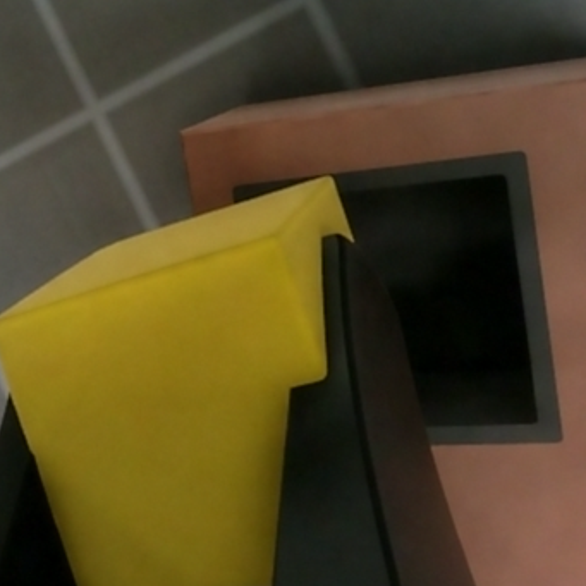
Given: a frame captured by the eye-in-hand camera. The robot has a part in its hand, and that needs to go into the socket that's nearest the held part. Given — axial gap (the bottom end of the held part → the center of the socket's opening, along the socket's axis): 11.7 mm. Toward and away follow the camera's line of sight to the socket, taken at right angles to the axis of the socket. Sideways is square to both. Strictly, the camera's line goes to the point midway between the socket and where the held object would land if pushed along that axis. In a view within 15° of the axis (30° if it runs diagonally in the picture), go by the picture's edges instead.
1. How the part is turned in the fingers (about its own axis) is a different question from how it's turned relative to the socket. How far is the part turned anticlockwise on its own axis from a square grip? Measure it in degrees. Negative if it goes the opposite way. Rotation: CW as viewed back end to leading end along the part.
-0.4
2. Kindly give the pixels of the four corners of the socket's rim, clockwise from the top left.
[251, 199], [507, 173], [539, 427], [286, 429]
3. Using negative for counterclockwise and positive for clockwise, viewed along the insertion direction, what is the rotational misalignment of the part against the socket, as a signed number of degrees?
-10.7°
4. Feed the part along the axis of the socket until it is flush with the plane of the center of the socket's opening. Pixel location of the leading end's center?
[271, 304]
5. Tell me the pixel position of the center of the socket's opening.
[389, 309]
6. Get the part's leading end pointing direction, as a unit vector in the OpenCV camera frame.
[0.35, -0.15, 0.93]
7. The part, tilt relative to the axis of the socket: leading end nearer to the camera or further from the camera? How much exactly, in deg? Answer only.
0.1 deg nearer
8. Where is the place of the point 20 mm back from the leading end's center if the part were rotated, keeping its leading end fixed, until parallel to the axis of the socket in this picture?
[213, 386]
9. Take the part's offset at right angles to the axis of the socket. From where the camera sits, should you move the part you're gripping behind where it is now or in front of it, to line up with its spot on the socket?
In front
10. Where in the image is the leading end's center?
[253, 330]
